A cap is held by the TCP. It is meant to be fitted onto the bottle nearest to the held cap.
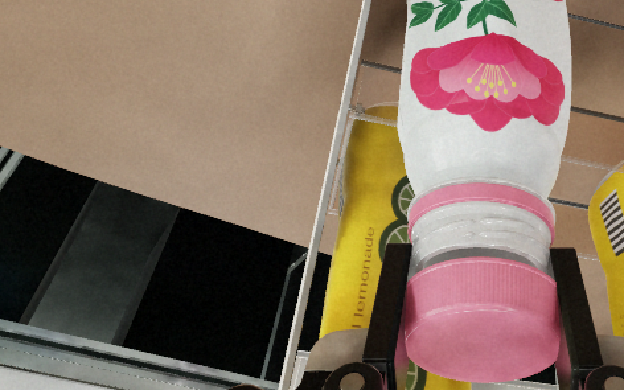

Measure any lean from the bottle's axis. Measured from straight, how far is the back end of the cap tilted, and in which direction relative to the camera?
6°, toward the camera
